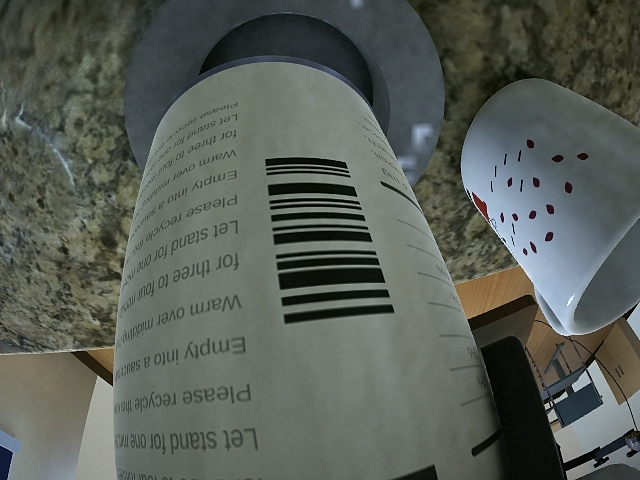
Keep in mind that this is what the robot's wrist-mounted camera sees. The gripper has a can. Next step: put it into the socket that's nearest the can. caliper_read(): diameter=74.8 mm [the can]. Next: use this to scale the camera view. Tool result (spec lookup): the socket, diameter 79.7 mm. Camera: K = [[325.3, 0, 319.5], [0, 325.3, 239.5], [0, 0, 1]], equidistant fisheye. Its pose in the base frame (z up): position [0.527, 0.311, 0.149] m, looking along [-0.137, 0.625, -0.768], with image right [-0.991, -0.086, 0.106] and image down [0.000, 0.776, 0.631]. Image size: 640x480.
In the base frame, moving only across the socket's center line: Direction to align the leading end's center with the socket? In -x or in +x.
-x

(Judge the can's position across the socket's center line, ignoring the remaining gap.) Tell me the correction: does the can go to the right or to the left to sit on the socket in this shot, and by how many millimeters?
To the right, 6 millimeters
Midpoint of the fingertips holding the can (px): [321, 389]
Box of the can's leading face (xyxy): [151, 55, 379, 233]
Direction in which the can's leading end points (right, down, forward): [-0.18, -0.81, 0.56]
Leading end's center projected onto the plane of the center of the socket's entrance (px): [269, 140]

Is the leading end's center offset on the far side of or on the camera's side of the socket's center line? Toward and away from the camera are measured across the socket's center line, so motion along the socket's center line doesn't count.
Far side

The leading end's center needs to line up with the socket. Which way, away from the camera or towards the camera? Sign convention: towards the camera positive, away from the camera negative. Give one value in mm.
8

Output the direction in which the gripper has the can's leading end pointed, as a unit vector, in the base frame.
[0.10, -0.26, -0.96]
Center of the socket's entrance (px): [284, 120]
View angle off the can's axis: 41°

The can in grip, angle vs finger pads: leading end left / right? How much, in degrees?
0°
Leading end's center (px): [267, 163]

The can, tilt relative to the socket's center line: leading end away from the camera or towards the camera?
Towards

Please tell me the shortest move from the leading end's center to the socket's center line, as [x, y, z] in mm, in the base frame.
[-5.7, -8.1, 0.0]

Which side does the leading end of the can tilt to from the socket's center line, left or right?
Left
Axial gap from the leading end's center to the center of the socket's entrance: 21 mm
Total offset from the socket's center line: 10 mm
